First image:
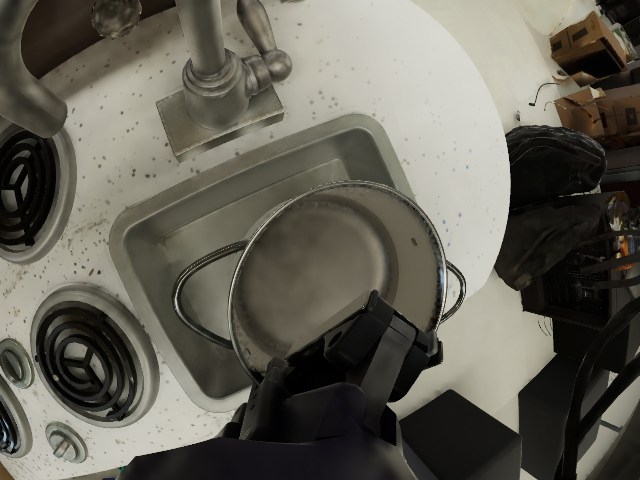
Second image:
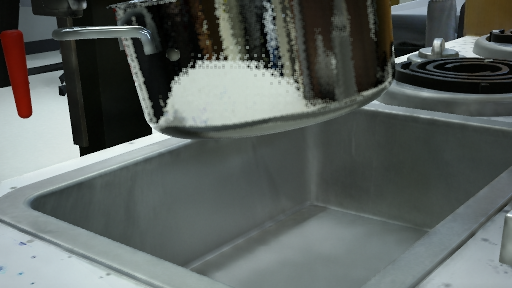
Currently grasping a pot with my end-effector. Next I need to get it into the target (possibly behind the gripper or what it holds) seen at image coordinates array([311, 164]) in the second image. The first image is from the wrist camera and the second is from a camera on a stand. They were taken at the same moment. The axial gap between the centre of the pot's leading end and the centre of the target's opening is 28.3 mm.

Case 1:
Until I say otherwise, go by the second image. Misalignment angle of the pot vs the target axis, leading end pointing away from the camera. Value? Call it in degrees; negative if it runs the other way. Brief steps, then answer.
If it were straight, the pot would be seen about 76° from end-on
It's seen about 78° from end-on
Its back end leans 78 - 76 = 2° farther from the camera, so its leading end points closer to the camera
Answer: -2
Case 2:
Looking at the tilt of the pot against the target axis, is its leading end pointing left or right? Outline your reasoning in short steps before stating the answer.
Leading end at (272, 109)
50 mm back along its center line: (252, 3)
If it were straight, that would be at (269, 2)
The difference has a component of 16.8 px left
At about 2.19 px/mm, that's 16.8 / 2.19 = 7.7 mm
Its back end leans asin(7.7 / 50) = 9° that way, so its leading end points right
Answer: Right
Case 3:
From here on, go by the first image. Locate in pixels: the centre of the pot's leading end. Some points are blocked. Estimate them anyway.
(315, 280)
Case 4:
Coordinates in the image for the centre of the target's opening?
(286, 264)
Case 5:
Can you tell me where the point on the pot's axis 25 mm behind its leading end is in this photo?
(329, 289)
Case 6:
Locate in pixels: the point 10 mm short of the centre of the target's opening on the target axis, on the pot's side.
(288, 265)
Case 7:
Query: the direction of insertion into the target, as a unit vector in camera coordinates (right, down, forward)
[-0.24, -0.02, 0.97]
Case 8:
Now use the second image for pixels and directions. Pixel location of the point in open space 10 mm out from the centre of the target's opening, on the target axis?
(311, 144)
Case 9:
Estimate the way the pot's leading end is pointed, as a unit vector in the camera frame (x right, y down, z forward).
[0.18, 0.95, 0.25]
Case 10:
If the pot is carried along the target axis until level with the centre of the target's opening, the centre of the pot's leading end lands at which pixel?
(273, 165)
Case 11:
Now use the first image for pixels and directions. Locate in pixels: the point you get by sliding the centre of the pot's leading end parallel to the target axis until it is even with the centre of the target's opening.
(307, 274)
